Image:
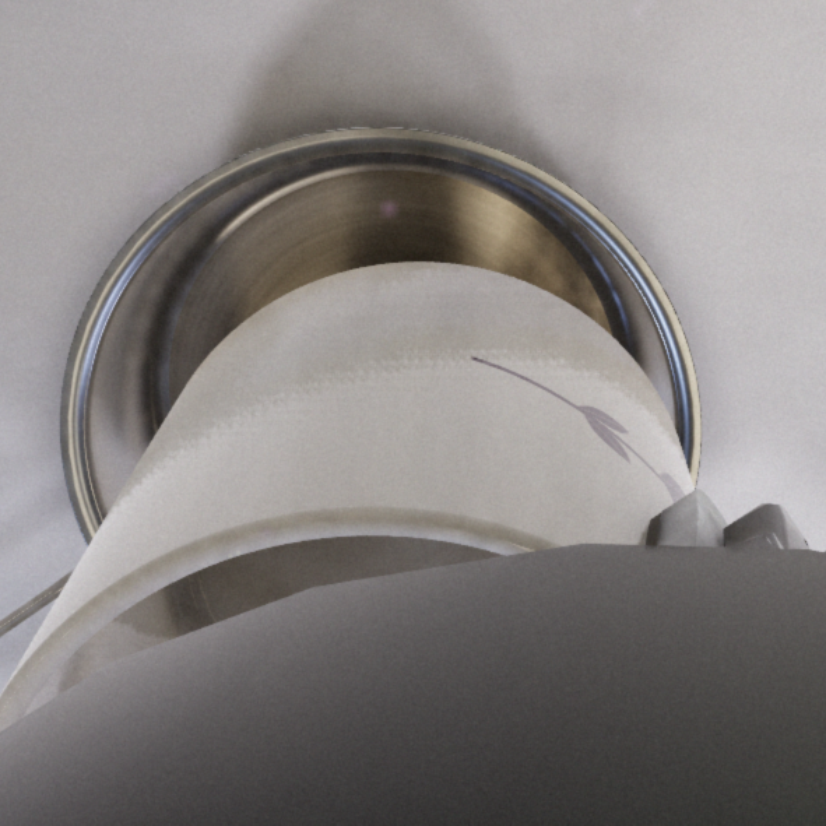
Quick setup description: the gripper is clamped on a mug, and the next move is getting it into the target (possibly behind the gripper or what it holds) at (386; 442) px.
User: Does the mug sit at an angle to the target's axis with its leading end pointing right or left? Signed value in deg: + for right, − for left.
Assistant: 0
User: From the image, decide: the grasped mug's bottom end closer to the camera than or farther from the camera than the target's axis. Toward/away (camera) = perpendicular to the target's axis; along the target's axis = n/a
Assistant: Farther
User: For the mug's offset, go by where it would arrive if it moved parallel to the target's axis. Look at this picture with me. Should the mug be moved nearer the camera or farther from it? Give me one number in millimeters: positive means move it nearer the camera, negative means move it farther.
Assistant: +9.3 mm
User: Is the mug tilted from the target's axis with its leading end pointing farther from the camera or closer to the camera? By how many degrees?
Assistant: 0°
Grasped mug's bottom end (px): [423, 521]
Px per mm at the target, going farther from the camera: 6.1
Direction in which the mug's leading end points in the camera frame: [-0.07, -0.25, 0.97]
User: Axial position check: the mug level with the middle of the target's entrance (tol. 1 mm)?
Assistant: No
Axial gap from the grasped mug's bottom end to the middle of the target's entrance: 0.70 cm
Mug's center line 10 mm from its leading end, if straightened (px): [420, 548]
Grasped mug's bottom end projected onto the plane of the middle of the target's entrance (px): [425, 504]
